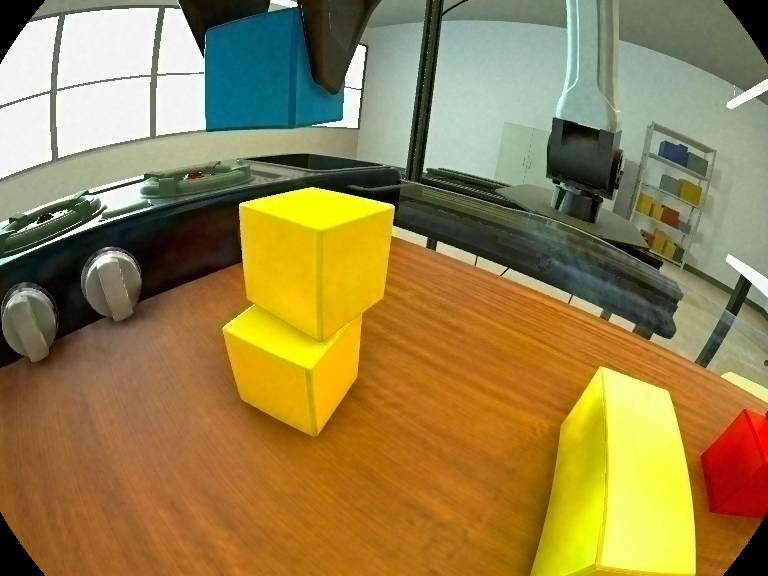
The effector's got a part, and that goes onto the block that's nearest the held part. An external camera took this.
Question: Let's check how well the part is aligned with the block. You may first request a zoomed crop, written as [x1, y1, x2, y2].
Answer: [90, 0, 440, 350]
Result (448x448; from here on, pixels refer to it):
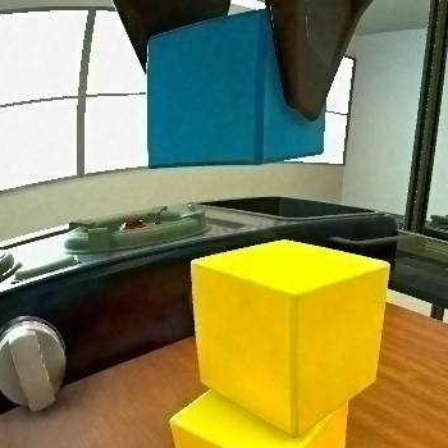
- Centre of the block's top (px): [289, 258]
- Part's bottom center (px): [238, 158]
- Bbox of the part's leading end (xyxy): [145, 154, 325, 170]
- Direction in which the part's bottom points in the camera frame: [-0.08, 0.82, 0.57]
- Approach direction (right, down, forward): [-0.10, 0.87, 0.49]
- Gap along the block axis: 20.0 mm
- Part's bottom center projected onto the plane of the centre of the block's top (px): [236, 244]
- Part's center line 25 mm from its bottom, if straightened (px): [246, 52]
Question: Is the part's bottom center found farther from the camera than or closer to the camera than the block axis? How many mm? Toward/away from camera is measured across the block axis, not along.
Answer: Farther, 14.2 mm
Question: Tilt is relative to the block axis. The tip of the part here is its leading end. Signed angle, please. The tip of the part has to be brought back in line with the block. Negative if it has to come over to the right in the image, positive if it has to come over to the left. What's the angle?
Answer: 3°
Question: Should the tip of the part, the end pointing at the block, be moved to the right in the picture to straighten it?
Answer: No
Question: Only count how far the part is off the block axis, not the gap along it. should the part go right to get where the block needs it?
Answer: yes
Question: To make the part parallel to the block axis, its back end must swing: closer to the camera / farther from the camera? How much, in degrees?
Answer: Farther, 5 deg
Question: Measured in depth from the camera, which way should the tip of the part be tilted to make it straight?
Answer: Toward the camera
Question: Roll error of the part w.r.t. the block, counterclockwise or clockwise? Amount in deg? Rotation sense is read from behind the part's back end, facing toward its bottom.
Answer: Counterclockwise, 15 deg
